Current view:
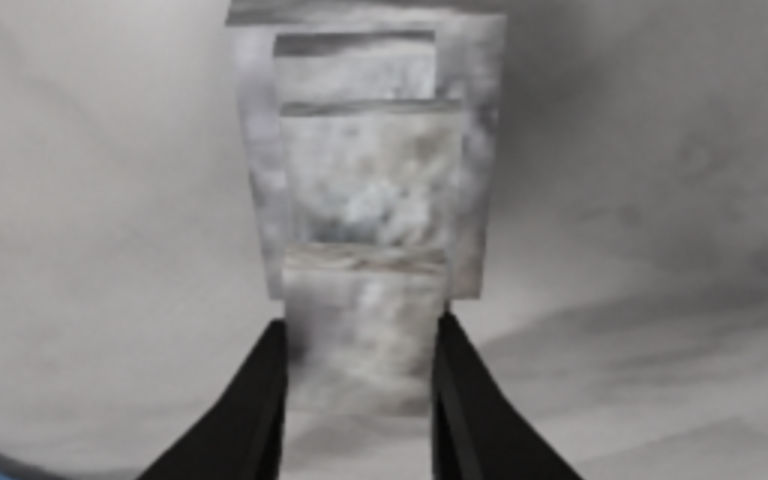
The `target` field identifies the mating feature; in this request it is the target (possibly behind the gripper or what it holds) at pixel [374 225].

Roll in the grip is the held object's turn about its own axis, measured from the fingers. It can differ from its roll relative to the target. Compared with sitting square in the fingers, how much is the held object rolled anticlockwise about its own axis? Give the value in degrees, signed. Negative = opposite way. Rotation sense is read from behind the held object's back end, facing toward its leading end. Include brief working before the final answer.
Across its leading end, its midline runs from x=288, y=316 to x=435, y=323
Square in the fingers, that would run from x=288, y=316 to x=435, y=323
So it's rolled about 0°
=> 0
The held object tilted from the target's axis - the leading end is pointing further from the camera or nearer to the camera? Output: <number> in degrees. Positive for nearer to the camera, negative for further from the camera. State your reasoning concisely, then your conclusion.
Leading end at x=361, y=319
10 mm back along its center line: x=360, y=354
If it were straight, that would be at x=360, y=358
The difference has a component of 4.1 px nearer to the camera
At about 3.22 px/mm, that's 4.1 / 3.22 = 1.3 mm
Its back end leans asin(1.3 / 10) = 7° that way, so its leading end points further from the camera
=> -7
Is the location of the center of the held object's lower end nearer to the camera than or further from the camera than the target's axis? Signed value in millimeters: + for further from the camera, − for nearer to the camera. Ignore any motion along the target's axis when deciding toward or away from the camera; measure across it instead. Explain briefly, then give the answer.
Leading end at x=361, y=319, target at x=374, y=225
Gap along the axis ≈ 9.5 mm
Pushed straight on, it lands at x=362, y=285
Its miss has a component of 61.1 px further from the camera
Scale that way ≈ 3.48 px/mm
Offset = 61.1 / 3.48 = 17.6 mm
=> +17.6
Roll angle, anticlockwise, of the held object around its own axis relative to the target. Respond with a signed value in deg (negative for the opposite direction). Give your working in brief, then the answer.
Across its leading end, its midline runs from x=288, y=316 to x=435, y=323
Matched to the target, that would run from x=288, y=320 to x=435, y=319
So it's rolled about 4° clockwise
=> -4
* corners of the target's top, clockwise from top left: x=278, y=116, x=464, y=112, x=451, y=313, x=302, y=313
